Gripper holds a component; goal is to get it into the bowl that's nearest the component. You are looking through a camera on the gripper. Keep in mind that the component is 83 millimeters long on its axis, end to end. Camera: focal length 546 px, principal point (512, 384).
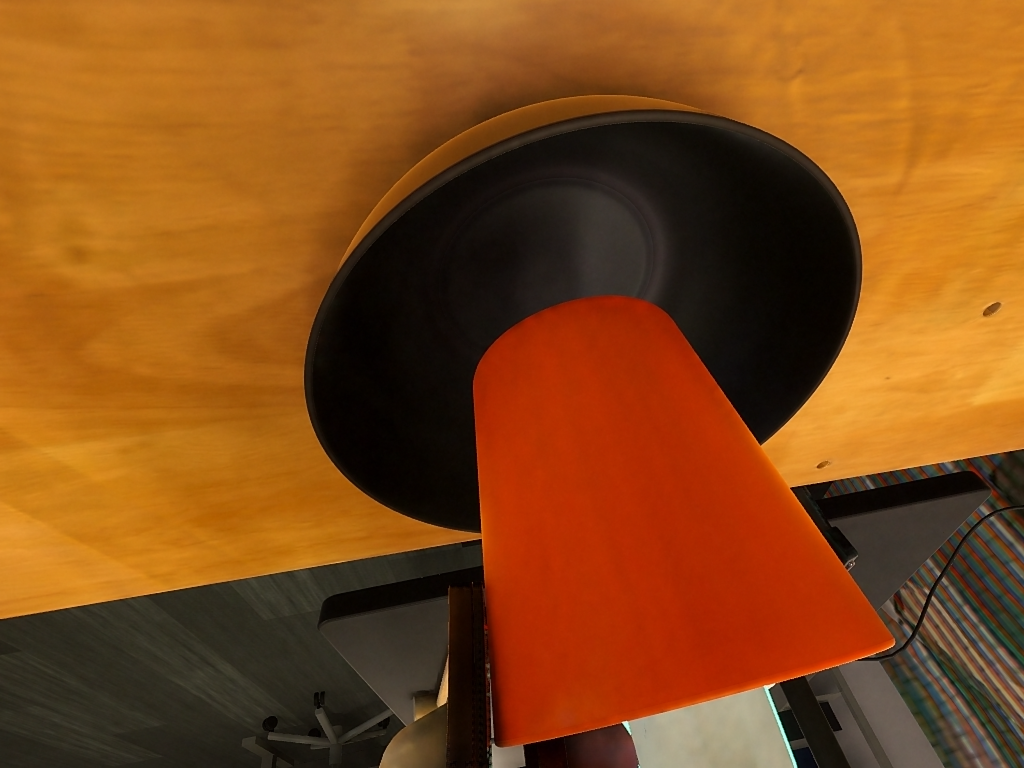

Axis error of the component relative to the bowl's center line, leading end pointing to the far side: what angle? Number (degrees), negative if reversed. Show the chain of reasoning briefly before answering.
Leading end at (571, 357)
50 mm back along its center line: (631, 533)
If it were straight, that would be at (629, 515)
The difference has a component of 22.7 px to the far side
At about 2.08 px/mm, that's 22.7 / 2.08 = 10.9 mm
Its rear end leans asin(10.9 / 50) = 13° that way, so its leading end points to the near side
Answer: -13
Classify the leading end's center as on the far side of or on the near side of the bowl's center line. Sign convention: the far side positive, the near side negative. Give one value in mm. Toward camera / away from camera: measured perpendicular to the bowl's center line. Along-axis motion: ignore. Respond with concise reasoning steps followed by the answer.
Leading end at (571, 357), bowl at (590, 395)
Gap along the axis ≈ 6.3 mm
Pushed straight in, it lands at (566, 343)
Its miss has a component of 57.3 px to the near side
Scale that way ≈ 2.24 px/mm
Offset = 57.3 / 2.24 = 25.6 mm
Answer: -25.6
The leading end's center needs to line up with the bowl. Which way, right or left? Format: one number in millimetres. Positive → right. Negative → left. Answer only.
1.3
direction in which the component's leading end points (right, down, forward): [-0.22, -0.83, 0.51]
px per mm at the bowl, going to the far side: 2.0
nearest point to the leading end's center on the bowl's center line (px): (595, 410)
